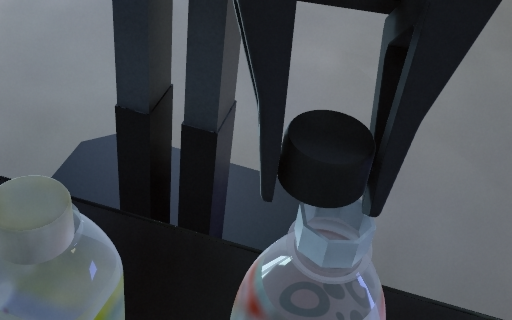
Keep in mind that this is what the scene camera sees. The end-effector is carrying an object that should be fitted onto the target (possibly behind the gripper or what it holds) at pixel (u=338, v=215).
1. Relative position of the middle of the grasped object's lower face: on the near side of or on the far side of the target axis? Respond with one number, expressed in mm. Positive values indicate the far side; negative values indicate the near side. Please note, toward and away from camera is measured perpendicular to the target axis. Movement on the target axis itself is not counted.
0.3
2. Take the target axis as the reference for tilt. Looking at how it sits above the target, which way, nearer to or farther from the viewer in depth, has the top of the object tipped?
Away from the viewer
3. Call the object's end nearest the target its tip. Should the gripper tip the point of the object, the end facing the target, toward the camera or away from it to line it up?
Away from it
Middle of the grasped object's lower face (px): [321, 175]
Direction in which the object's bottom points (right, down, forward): [-0.12, 0.79, 0.60]
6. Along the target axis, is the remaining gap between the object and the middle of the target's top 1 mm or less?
No
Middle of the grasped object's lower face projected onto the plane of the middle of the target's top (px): [313, 208]
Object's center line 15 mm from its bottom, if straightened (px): [330, 140]
